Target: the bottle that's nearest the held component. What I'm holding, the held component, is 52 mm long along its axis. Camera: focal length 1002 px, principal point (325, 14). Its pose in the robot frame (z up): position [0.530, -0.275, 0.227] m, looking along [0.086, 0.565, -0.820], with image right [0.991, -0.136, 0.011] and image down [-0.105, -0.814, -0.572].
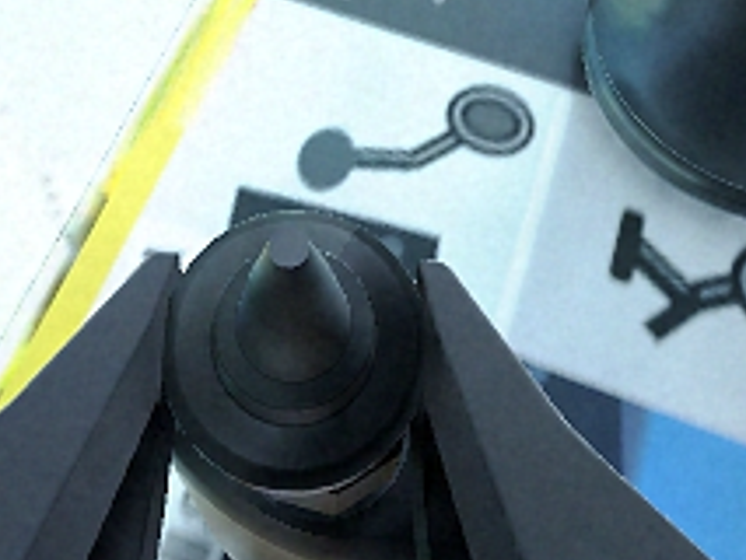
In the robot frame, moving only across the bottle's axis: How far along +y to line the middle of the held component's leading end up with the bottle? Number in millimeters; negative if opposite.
-2.3
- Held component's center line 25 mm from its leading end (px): (293, 323)
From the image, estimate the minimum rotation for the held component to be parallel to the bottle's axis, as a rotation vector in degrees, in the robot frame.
[-8, 1, 0]
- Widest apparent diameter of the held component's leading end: 252 px
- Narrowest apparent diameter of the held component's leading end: 238 px
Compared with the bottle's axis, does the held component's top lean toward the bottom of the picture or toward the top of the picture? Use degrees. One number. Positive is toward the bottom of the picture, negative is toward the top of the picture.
8
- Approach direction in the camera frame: [-0.01, 0.57, 0.82]
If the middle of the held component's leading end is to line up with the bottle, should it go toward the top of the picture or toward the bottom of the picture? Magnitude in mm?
1.9 mm down
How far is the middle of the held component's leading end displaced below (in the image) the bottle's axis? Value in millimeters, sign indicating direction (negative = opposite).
-1.9
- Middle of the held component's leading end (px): (296, 363)
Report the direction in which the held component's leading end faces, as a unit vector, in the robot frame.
[0.01, 0.14, -0.99]
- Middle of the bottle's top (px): (322, 393)
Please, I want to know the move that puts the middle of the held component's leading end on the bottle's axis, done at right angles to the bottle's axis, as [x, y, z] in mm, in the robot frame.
[2.6, -2.3, 0.0]
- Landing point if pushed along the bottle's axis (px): (297, 375)
